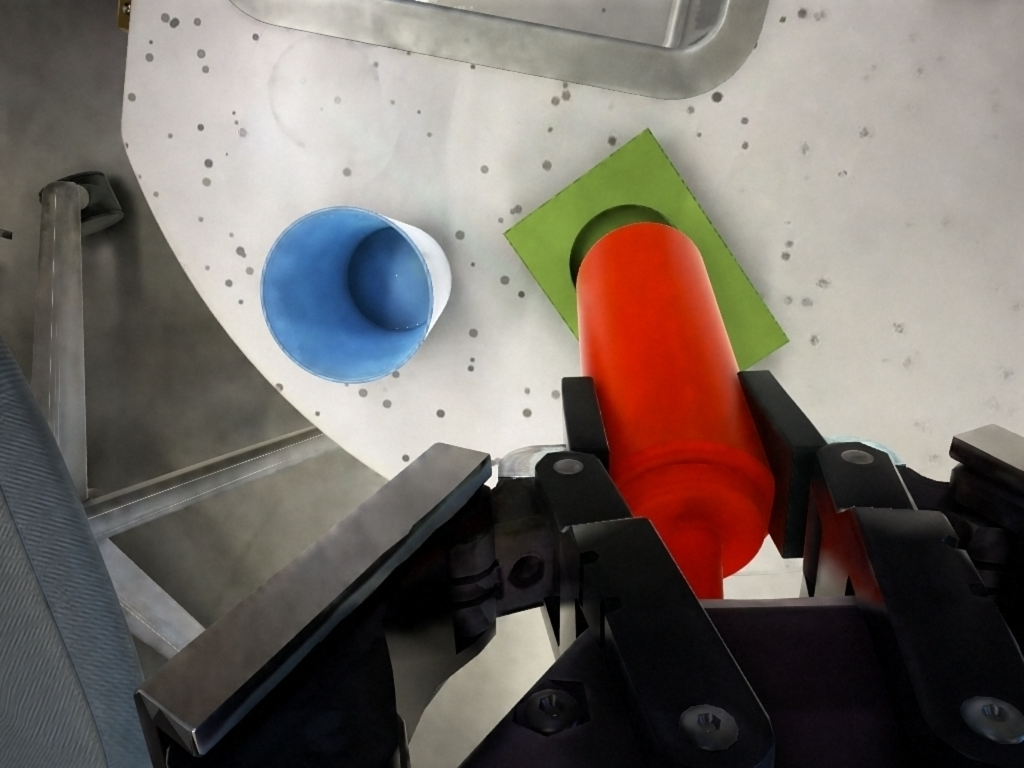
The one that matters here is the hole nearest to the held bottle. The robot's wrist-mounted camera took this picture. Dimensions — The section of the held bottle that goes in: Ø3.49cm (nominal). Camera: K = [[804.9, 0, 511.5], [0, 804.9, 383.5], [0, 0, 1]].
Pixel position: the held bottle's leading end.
(639, 279)

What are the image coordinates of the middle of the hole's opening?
(627, 264)

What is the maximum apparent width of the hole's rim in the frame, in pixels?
120 px

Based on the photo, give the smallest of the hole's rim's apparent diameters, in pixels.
115 px

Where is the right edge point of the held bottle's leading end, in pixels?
(702, 276)

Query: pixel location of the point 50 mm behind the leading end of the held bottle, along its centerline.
(674, 386)

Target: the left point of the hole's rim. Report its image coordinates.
(568, 263)

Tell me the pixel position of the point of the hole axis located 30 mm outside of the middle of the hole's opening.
(633, 270)

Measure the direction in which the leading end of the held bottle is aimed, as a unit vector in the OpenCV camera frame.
[-0.02, -0.57, 0.82]

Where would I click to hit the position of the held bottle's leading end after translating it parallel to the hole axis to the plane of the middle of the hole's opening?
(632, 272)

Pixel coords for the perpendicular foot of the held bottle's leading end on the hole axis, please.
(633, 270)

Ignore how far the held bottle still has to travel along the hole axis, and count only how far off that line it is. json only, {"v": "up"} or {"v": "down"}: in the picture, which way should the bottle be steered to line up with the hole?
{"v": "up"}

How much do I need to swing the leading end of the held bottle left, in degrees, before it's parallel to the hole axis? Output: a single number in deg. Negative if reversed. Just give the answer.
-5.9

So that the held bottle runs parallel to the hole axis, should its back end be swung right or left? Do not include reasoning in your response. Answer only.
left

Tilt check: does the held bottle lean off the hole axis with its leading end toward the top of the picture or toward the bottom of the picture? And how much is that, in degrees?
up, 23.2 degrees

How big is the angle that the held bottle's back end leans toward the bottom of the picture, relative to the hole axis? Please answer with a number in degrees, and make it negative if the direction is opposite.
23.2

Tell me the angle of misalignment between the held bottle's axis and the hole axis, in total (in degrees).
24.1 degrees
